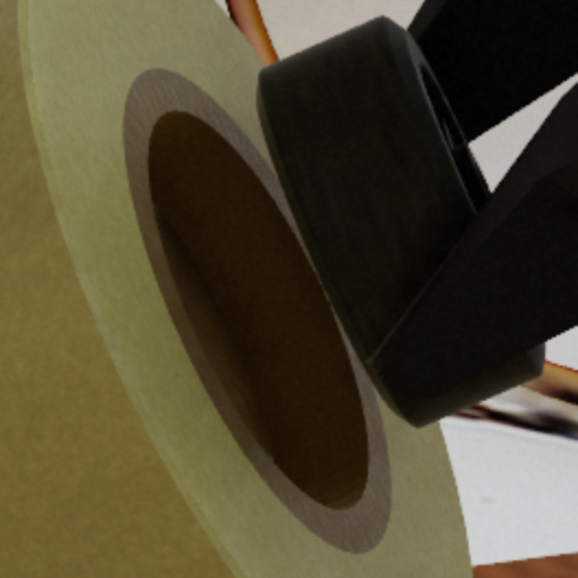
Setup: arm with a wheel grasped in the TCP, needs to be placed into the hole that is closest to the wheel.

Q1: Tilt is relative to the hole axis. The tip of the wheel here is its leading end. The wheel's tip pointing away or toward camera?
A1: toward

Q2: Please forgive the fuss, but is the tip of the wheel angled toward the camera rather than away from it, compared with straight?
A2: Yes

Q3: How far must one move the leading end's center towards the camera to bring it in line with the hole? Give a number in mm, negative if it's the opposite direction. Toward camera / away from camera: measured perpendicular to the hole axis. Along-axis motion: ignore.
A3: +3

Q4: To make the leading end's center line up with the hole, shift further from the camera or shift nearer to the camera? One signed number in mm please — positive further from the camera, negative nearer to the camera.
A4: -3

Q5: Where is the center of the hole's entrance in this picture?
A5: (260, 309)

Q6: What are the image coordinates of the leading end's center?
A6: (318, 258)

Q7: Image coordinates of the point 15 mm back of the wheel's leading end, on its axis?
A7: (449, 200)

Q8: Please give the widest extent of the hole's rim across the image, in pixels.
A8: 436 px

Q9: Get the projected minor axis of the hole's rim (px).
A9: 134 px

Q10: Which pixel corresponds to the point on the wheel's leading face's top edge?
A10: (245, 92)

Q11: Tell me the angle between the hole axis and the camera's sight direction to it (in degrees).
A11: 72.1 degrees

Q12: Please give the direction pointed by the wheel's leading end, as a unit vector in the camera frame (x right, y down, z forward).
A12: [-0.91, 0.40, 0.12]

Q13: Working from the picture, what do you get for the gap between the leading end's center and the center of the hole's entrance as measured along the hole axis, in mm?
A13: 7 mm

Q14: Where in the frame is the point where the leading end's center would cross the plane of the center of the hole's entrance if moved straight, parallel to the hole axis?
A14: (259, 285)

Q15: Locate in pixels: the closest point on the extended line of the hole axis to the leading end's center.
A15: (319, 281)
